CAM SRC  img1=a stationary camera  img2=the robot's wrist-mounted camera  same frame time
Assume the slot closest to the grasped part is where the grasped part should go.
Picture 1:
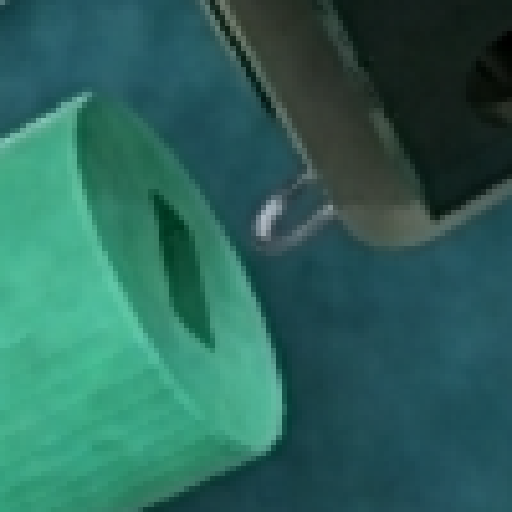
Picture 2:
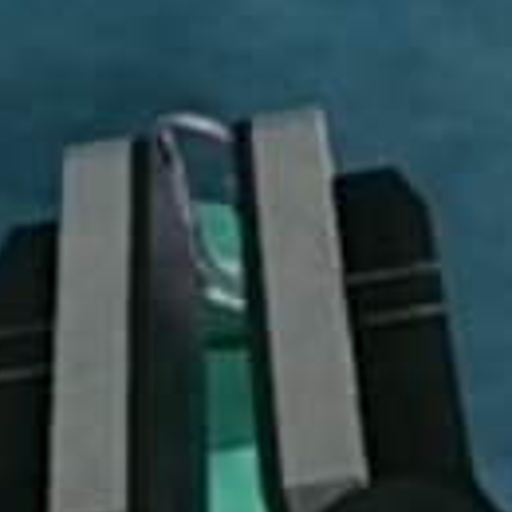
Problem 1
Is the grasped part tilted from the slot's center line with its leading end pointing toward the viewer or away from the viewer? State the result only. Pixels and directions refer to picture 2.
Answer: away
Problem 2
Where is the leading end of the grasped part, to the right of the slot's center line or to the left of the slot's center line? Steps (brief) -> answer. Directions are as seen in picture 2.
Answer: Leading end at [246, 308], slot at [197, 323]
Gap along the axis ≈ 6.4 mm
Pushed straight in, it lands at [241, 348]
Its miss has a component of 46.3 px to the right
Scale that way ≈ 11.29 px/mm
Offset = 46.3 / 11.29 = 4.1 mm
=> right
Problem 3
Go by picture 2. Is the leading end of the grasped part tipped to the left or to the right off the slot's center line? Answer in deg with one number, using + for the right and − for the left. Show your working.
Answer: Leading end at [246, 308]
20 mm back along its center line: [204, 181]
If it were straight, that would be at [263, 165]
The difference has a component of 56.9 px to the left
At about 12.84 px/mm, that's 56.9 / 12.84 = 4.4 mm
Its tail end leans asin(4.4 / 20) = 13° that way, so its leading end points to the right
=> +13
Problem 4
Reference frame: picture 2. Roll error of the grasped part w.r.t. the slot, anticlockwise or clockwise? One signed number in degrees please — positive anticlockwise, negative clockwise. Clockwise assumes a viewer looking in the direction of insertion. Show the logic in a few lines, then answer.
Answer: Across its leading end, its midline runs from [213, 302] to [279, 314]
Matched to the slot, that would run from [211, 313] to [280, 303]
So it's rolled about 21° clockwise
=> -21
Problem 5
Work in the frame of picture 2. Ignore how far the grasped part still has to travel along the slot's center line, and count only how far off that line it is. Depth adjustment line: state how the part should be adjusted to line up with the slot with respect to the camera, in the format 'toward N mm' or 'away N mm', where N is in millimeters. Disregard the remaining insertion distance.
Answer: away 2.2 mm
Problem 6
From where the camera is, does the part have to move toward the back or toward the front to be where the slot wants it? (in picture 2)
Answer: back
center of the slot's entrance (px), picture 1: [182, 269]
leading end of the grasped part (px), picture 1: [253, 245]
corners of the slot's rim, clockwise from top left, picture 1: [148, 182], [191, 227], [217, 359], [173, 315]
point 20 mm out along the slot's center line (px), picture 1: [453, 130]
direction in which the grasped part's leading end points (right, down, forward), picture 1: [-0.72, 0.60, 0.35]
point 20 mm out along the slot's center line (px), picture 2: [209, 186]
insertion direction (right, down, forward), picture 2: [-0.08, 0.61, 0.79]
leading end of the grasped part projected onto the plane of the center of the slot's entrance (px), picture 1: [169, 288]
